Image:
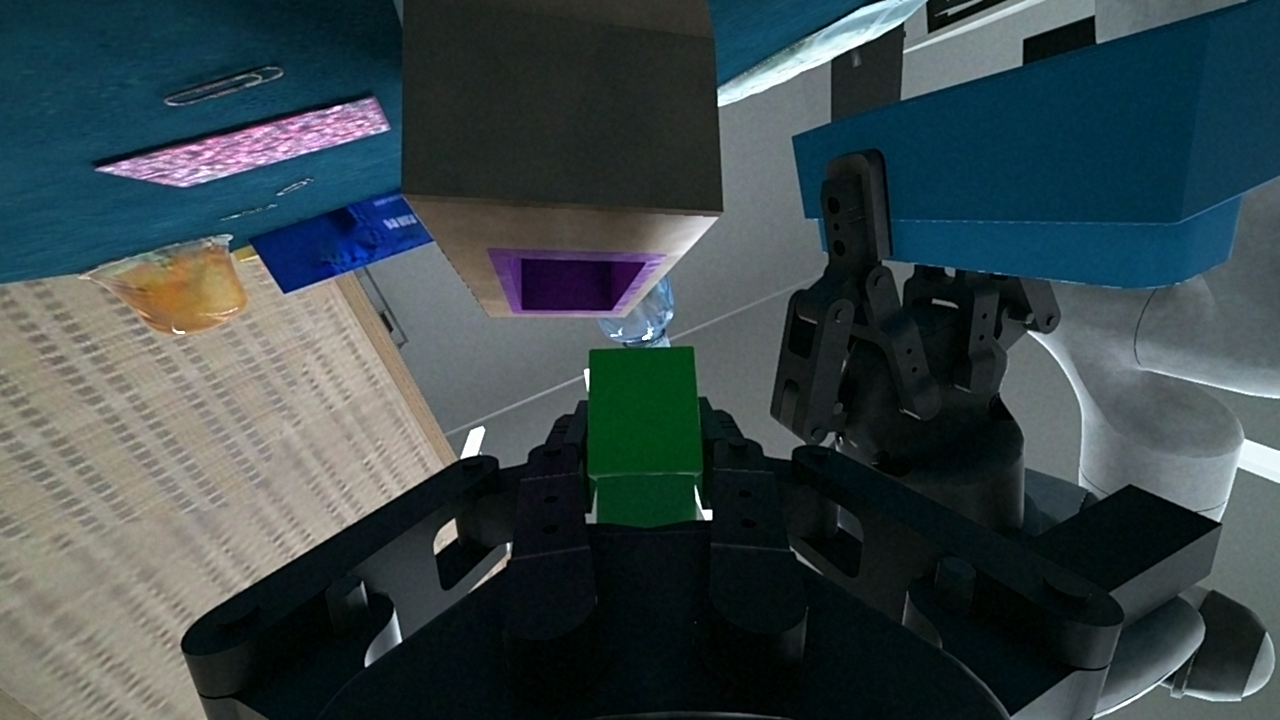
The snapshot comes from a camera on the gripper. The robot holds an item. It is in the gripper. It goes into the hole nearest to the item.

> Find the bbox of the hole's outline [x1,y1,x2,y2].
[506, 257, 647, 311]
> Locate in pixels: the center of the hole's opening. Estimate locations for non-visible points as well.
(572, 291)
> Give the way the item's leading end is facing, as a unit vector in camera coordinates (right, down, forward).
[-0.03, -0.94, 0.33]
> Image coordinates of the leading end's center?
(642, 378)
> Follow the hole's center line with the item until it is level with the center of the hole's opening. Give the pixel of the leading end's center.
(639, 297)
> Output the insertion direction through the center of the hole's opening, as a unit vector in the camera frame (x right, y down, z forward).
[-0.03, -1.00, 0.08]
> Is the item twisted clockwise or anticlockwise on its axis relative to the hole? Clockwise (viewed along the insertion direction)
Anticlockwise
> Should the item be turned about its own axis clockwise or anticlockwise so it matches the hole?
Clockwise
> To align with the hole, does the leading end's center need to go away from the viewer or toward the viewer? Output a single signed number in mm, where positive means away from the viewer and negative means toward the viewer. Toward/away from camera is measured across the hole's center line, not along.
-12.0
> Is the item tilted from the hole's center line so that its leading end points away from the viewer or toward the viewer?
Away
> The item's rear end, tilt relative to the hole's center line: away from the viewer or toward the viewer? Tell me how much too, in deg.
15° toward
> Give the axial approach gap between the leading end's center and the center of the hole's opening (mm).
29.0
